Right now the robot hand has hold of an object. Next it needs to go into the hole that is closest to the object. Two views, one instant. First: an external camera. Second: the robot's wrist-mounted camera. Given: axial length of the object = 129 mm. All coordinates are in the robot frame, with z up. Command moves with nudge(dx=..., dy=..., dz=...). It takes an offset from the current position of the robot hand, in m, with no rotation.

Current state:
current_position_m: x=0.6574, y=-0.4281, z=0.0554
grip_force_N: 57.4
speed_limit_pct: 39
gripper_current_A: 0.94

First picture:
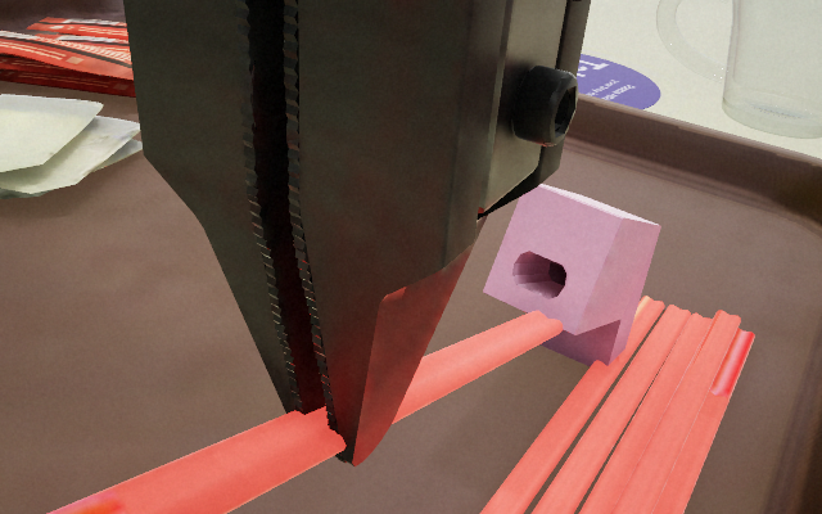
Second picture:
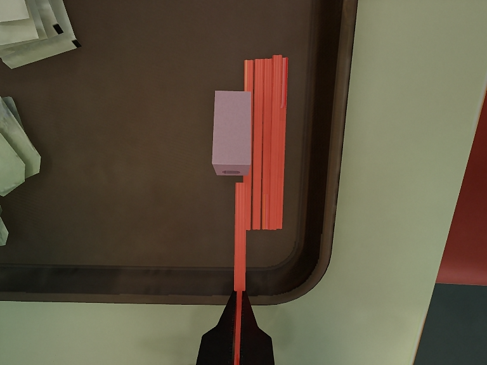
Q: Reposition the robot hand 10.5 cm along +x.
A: nudge(dx=0.1050, dy=0.0000, dz=0.0000)
